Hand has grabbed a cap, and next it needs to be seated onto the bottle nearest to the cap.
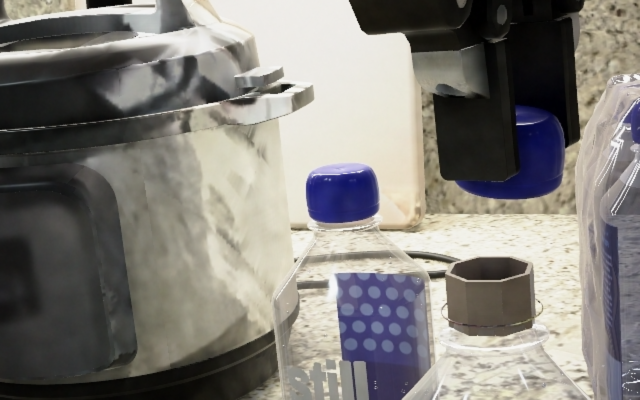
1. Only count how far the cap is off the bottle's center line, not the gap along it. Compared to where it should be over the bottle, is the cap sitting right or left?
right
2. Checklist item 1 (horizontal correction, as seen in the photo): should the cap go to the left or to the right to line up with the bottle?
Left
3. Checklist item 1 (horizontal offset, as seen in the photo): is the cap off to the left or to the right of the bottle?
Right
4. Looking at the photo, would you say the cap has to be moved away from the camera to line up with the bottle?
No
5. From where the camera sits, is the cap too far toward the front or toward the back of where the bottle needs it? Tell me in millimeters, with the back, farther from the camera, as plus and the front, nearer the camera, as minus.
+2.1 mm
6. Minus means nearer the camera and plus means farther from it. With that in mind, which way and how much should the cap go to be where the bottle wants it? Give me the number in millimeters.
-2.1 mm
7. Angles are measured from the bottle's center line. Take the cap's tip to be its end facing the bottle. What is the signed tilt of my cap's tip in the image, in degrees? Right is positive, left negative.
-5°
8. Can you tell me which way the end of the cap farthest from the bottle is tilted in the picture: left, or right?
Right
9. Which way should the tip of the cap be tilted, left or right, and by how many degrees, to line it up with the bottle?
Right, 5 degrees
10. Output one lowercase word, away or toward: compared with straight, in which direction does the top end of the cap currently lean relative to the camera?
toward
